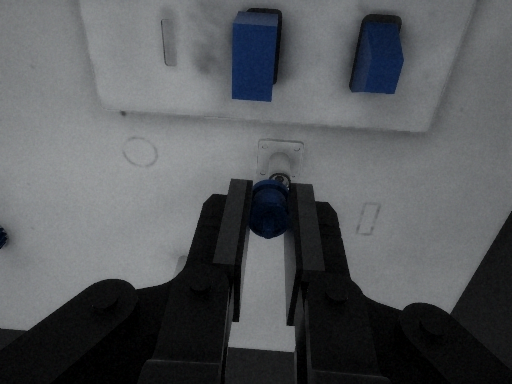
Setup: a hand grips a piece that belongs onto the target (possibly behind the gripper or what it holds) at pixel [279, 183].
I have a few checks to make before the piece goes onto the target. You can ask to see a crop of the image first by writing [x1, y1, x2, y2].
[190, 140, 310, 260]
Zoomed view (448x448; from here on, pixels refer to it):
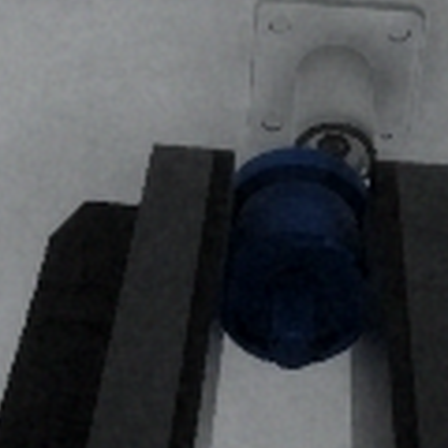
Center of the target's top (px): (333, 161)
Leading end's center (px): (296, 213)
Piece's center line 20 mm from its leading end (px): (292, 338)
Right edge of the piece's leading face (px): (375, 215)
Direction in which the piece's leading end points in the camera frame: [0.05, -0.48, 0.88]
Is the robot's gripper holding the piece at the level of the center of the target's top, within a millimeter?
No
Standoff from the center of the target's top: 11.0 mm
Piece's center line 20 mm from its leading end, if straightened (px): (289, 364)
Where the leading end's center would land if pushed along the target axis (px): (299, 145)
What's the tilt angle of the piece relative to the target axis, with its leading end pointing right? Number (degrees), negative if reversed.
-0.5
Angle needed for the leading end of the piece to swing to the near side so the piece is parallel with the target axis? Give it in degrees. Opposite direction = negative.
7.7
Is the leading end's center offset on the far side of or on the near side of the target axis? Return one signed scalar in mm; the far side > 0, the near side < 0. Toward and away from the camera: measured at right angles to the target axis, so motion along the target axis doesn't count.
-1.7
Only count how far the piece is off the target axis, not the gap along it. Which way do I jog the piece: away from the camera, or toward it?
away
